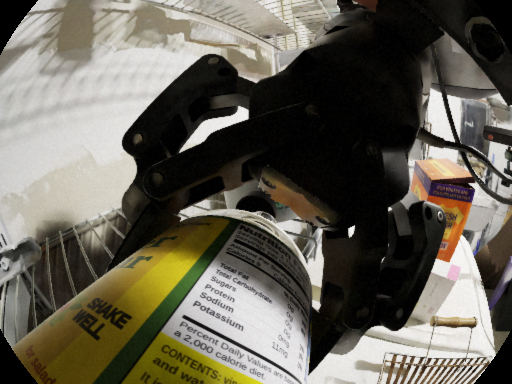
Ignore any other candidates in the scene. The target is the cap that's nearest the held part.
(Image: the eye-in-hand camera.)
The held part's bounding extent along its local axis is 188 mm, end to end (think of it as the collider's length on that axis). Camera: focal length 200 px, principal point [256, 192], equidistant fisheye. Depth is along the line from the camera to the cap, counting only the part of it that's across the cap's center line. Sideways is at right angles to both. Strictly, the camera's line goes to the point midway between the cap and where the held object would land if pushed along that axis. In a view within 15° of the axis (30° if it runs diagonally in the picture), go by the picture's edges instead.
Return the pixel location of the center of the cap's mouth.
[254, 214]

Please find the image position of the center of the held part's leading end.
[260, 227]

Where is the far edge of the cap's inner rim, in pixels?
[247, 228]

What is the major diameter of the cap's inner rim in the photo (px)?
38 px

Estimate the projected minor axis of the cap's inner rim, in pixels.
31 px

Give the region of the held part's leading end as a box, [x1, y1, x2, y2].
[244, 210, 278, 242]

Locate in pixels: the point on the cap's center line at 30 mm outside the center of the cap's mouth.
[239, 237]

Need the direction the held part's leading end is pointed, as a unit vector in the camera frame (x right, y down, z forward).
[0.24, -0.25, 0.94]

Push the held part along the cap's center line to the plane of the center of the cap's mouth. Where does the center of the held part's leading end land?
[262, 223]

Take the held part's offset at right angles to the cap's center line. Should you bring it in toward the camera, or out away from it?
In toward the camera

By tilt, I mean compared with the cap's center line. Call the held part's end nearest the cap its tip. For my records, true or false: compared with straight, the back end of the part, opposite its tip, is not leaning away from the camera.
True

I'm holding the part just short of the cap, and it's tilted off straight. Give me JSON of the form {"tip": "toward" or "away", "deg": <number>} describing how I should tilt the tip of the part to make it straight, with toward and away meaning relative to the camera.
{"tip": "toward", "deg": 7.4}

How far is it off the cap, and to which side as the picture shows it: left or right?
8.5 mm to the right

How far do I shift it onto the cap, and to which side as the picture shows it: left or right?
8.5 mm to the left

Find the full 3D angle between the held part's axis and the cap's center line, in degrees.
7.4°
